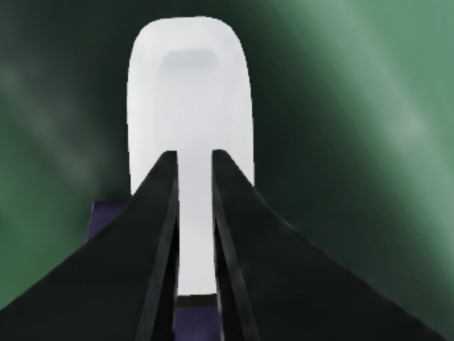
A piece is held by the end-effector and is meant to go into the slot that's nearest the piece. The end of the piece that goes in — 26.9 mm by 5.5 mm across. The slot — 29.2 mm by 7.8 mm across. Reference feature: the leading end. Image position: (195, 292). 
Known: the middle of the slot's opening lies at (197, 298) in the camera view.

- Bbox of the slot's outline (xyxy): [140, 286, 252, 308]
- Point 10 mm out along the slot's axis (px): (197, 267)
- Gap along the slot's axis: 4 mm
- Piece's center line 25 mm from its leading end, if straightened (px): (194, 206)
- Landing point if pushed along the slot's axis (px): (195, 304)
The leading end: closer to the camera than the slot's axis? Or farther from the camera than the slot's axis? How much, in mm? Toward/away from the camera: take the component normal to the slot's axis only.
3 mm closer
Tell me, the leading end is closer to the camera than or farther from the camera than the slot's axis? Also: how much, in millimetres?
3 mm closer
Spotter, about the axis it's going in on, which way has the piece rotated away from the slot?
Clockwise
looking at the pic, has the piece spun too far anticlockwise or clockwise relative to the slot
clockwise
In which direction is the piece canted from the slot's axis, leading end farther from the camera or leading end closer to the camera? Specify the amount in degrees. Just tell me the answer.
4 degrees closer
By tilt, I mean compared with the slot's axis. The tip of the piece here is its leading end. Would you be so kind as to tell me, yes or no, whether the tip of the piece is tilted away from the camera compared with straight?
No
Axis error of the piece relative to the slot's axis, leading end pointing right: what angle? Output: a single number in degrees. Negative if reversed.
1
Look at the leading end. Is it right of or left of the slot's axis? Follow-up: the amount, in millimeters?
0 mm
